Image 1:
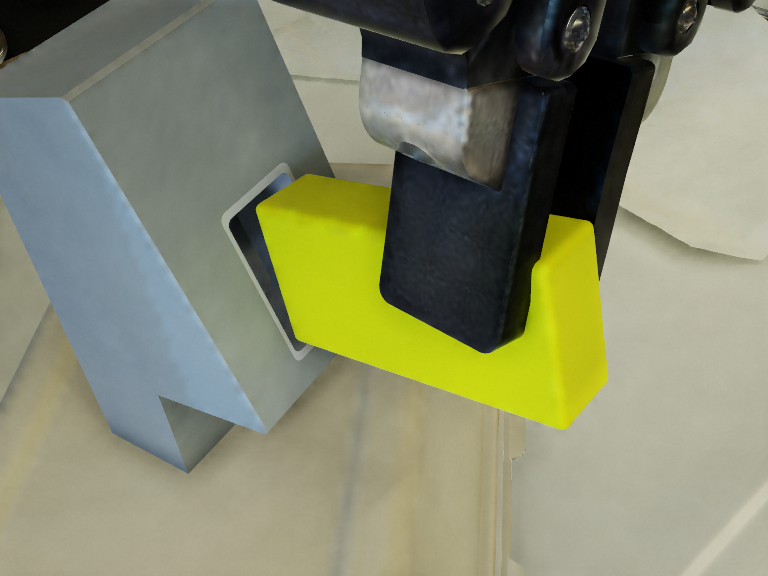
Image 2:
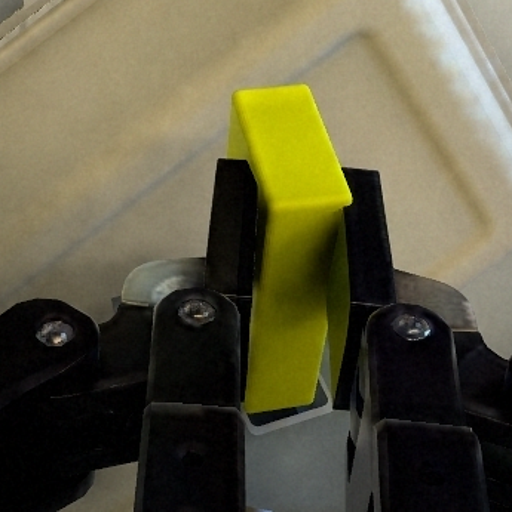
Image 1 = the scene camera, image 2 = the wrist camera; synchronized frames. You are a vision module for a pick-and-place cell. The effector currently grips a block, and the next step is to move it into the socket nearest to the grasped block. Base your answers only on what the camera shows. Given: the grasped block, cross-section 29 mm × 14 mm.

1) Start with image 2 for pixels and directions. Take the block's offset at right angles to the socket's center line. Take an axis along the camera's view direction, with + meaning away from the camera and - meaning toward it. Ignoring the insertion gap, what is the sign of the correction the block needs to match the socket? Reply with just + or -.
+
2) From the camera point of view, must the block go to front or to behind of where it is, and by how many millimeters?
To behind, 1.5 mm
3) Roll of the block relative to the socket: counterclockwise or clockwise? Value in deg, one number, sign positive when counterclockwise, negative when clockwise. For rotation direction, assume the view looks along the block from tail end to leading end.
-9
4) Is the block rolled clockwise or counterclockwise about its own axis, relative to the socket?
clockwise
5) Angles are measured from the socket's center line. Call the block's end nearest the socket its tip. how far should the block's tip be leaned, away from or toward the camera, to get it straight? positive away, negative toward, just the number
+4°
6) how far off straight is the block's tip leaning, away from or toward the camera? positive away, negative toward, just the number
-4°
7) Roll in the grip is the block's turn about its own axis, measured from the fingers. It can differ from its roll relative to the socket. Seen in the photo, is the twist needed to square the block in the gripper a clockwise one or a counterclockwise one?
It's a clockwise twist.
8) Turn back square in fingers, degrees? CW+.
+15°
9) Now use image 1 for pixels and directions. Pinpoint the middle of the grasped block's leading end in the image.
(300,257)
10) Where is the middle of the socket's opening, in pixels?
(291,264)
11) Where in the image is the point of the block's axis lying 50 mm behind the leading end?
(530,317)
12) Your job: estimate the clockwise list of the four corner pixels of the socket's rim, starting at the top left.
(226,222), (285,169), (347,299), (297,354)
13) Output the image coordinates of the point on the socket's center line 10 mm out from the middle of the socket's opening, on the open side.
(329,271)
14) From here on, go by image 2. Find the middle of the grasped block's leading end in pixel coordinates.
(262,351)
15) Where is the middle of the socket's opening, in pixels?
(262,351)
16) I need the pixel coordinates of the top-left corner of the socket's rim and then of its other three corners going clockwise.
(198,301), (271,281), (330,403), (252,428)
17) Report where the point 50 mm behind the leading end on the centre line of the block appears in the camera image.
(285,176)
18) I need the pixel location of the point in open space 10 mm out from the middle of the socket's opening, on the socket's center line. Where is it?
(265,323)
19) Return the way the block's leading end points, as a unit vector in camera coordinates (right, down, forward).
[-0.07, 0.72, 0.69]
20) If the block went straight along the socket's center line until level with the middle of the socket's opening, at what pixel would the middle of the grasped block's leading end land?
(261,357)
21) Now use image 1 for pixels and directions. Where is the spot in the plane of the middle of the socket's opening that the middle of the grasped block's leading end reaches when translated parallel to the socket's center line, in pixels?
(291,256)
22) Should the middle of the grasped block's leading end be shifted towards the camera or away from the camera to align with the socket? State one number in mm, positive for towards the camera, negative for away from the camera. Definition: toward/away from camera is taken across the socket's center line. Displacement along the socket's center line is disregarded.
-0.4
